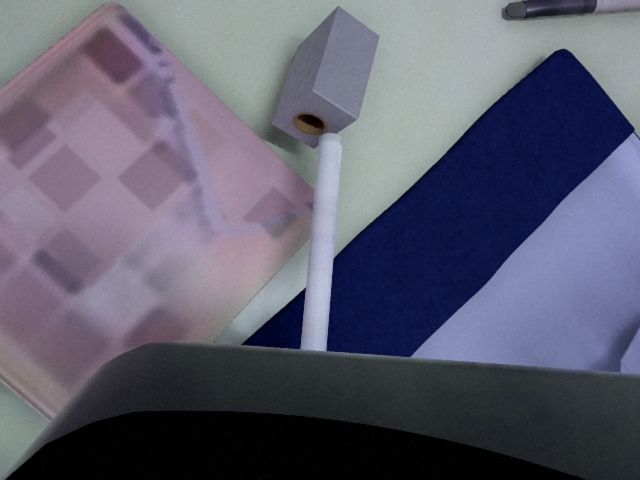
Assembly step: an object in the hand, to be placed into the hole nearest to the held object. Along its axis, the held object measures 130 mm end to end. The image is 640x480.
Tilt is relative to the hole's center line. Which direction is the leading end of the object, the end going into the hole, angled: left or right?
left
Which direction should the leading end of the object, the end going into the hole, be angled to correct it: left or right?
right
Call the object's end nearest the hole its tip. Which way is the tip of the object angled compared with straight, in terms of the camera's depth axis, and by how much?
Toward the camera, 9°
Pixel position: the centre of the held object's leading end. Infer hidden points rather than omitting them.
[331, 136]
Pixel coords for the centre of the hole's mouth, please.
[309, 123]
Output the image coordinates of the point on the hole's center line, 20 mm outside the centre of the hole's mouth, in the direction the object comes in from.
[293, 177]
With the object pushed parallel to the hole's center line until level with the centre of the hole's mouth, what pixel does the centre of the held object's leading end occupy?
[333, 128]
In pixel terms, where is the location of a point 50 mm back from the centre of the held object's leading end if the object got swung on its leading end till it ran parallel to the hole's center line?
[290, 282]
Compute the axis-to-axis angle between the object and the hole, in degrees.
13°
